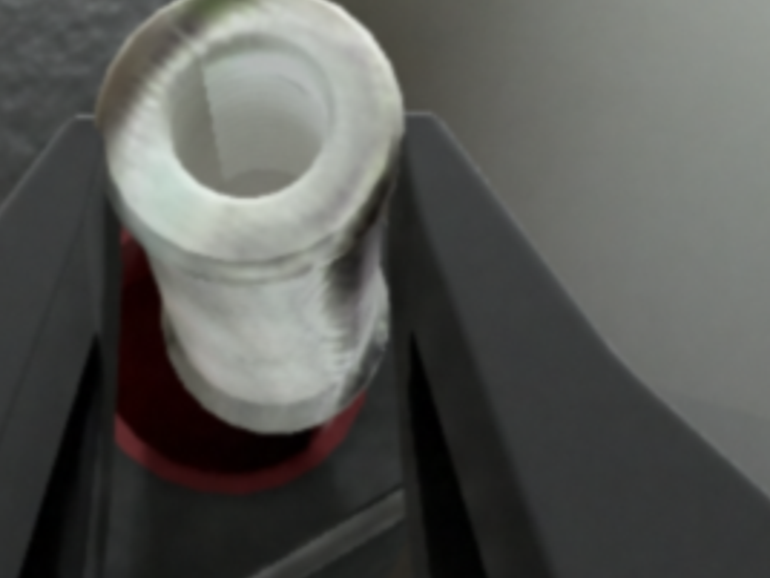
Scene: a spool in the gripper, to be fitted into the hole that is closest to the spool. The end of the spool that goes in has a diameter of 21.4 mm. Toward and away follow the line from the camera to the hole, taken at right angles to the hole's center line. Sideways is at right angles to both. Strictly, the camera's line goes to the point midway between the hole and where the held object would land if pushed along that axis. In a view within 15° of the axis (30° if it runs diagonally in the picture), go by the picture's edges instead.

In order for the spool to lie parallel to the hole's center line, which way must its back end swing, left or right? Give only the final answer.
right
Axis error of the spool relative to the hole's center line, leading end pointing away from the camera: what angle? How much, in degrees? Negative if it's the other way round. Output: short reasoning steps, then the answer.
Leading end at (276, 316)
30 mm back along its center line: (256, 213)
If it were straight, that would be at (351, 182)
The difference has a component of 68.4 px closer to the camera
At about 11.28 px/mm, that's 68.4 / 11.28 = 6.1 mm
Its back end leans asin(6.1 / 30) = 12° that way, so its leading end points farther from the camera
Final answer: 12
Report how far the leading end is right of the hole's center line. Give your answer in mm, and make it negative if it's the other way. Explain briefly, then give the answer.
Leading end at (276, 316), hole at (224, 331)
Gap along the axis ≈ 9.2 mm
Pushed straight in, it lands at (257, 349)
Its miss has a component of 37.5 px right
Scale that way ≈ 10.05 px/mm
Offset = 37.5 / 10.05 = 3.7 mm
Final answer: 3.7
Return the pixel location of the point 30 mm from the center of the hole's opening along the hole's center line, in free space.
(286, 208)
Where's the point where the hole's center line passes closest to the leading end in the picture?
(241, 298)
